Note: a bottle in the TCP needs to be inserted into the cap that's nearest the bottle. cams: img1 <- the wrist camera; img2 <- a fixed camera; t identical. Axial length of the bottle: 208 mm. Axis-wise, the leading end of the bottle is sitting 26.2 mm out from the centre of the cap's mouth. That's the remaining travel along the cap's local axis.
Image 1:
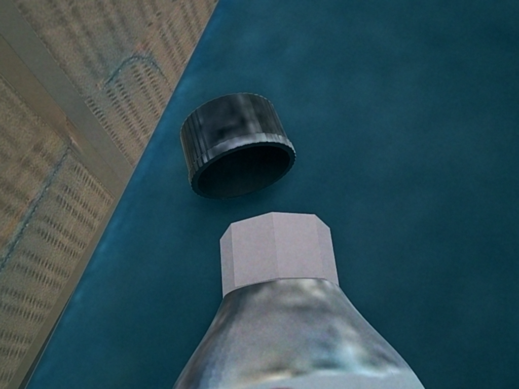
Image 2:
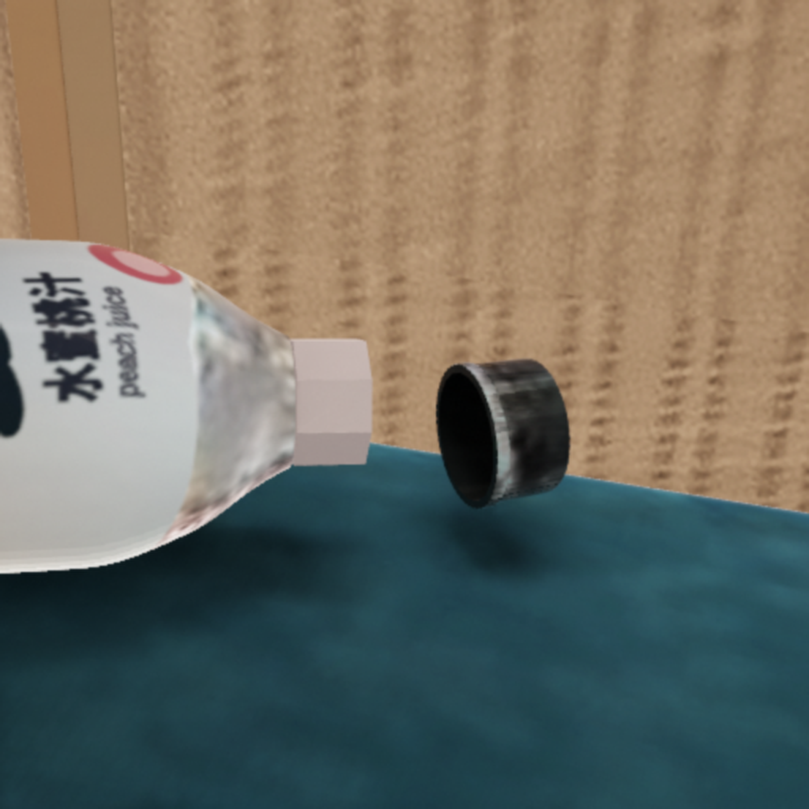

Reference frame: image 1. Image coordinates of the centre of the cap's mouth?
(244,173)

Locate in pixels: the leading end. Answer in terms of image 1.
(274,233)

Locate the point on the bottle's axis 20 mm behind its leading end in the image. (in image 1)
(283,312)

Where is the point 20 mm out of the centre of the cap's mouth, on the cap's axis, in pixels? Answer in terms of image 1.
(264,231)

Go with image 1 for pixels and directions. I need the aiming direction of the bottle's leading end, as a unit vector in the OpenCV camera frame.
[-0.09, -0.90, 0.43]

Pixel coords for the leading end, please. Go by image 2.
(362,400)

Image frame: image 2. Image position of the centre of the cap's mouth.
(465,436)

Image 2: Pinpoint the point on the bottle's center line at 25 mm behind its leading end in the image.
(245,402)

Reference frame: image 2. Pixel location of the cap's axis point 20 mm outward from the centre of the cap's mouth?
(383,449)

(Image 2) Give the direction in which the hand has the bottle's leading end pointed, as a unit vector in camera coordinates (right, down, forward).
[0.98, -0.02, 0.19]

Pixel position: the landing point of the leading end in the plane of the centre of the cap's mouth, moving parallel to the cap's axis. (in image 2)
(472,384)

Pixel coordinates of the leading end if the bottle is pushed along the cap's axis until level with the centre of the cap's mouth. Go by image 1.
(244,148)

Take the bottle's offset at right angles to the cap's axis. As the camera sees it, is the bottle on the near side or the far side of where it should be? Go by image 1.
the near side

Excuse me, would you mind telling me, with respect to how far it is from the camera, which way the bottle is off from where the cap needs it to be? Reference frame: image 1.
Too near the camera

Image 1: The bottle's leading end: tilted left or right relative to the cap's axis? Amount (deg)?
12° right

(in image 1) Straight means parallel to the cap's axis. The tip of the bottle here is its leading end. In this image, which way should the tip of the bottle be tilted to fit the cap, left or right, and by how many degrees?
Left, 12 degrees

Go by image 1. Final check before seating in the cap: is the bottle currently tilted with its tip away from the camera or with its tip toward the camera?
It is tilted with its tip 2° away from the camera.

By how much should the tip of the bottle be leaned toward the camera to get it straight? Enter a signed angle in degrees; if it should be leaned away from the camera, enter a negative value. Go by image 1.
2°

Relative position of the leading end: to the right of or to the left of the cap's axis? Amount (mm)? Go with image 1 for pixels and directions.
2 mm right

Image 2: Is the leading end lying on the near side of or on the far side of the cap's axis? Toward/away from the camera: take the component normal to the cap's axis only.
Near side

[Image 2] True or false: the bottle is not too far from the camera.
True
